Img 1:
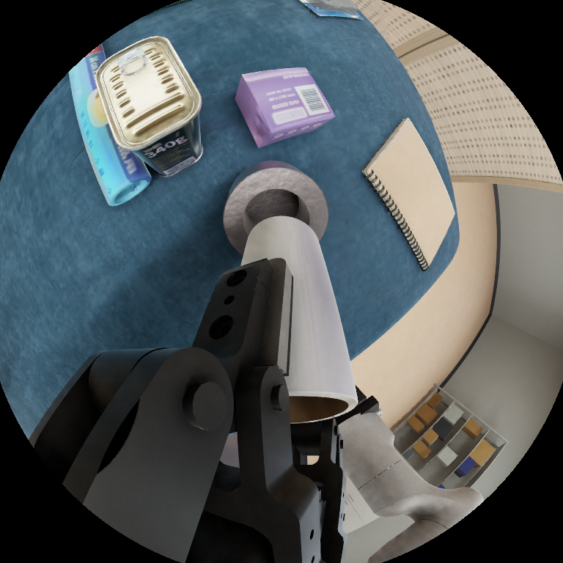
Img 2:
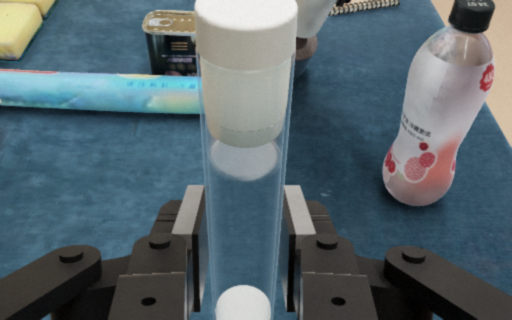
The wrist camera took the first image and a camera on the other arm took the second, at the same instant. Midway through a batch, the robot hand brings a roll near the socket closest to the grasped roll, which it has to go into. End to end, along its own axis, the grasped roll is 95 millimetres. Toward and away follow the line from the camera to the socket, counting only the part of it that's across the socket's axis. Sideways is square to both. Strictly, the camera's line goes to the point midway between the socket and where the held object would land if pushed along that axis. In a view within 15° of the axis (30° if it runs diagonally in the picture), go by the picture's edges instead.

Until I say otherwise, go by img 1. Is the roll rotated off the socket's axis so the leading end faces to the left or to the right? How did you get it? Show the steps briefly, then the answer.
Leading end at (283, 249)
50 mm back along its center line: (285, 310)
If it were straight, that would be at (299, 308)
The difference has a component of 14.4 px to the left
At about 2.25 px/mm, that's 14.4 / 2.25 = 6.4 mm
Its back end leans asin(6.4 / 50) = 7° that way, so its leading end points to the right
So: Right
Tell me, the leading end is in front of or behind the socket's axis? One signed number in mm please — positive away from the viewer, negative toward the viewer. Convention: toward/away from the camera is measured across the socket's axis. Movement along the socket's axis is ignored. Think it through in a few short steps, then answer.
Img 1: leading end at (283, 249), socket at (277, 221)
Img 2: leading end at (302, 22), socket at (289, 35)
Let g be the gap along the axis, d the offset away from img 1's camera, and s the offset to the right in img 1
s ≈ -1.4 mm
In img 1 it looks 18.5 mm out along the axis: 0.41 g + 0.91 d + 0.01 s = 18.5
In img 2 it looks 20.8 mm out along the axis: 0.71 g + 0.11 d + 0.7 s = 20.8
Solving: g = 29.6 mm, d = 7.0 mm
So: 7.0
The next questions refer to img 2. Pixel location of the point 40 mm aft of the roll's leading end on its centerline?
(312, 2)
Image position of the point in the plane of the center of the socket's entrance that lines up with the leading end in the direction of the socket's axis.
(293, 37)
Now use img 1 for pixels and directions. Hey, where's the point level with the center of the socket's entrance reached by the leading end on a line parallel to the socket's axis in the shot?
(277, 229)
